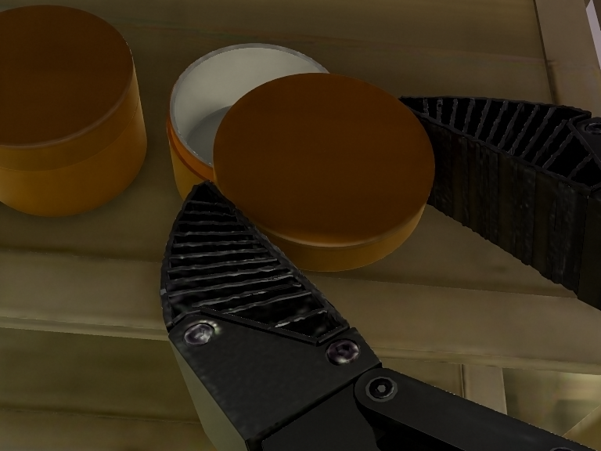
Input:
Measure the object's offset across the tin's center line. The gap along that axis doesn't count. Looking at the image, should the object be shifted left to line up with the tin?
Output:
Yes

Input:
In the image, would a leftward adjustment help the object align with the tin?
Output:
Yes

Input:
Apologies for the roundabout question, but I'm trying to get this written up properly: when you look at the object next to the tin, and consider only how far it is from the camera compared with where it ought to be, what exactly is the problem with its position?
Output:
It's too close to the camera

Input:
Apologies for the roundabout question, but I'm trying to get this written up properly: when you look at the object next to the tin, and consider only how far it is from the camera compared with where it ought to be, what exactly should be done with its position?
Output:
Move it farther from the camera

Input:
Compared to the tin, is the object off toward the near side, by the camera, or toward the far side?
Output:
Toward the near side, 28.5 mm.
